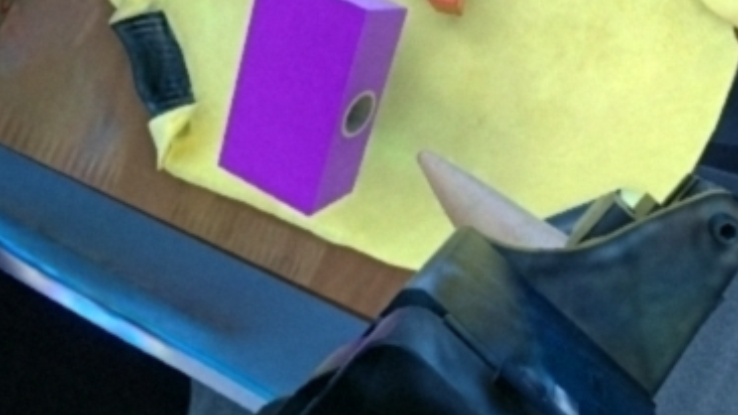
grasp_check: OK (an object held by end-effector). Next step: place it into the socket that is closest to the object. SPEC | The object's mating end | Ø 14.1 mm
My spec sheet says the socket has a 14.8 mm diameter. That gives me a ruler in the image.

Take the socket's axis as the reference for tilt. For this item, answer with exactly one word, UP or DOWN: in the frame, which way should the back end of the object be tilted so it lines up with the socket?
UP
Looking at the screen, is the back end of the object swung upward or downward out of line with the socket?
downward
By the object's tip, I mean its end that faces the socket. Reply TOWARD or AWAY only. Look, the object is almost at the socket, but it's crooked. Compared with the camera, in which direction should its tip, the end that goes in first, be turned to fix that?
TOWARD
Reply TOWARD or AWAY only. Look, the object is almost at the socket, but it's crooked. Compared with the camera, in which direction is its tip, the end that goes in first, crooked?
AWAY
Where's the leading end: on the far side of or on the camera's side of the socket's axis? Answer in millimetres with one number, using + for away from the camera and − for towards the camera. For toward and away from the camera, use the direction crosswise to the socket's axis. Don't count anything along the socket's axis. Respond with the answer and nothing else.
-4
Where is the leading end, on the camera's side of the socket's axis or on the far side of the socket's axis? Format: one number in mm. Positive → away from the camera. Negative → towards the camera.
-4
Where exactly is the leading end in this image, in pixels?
(419, 152)
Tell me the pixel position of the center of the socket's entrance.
(359, 114)
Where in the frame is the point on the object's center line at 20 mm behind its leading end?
(459, 194)
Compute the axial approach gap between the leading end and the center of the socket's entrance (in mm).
28
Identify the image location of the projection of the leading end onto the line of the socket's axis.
(426, 147)
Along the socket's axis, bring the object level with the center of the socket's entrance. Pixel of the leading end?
(351, 117)
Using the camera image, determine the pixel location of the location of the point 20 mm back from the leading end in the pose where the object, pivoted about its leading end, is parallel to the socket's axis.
(472, 178)
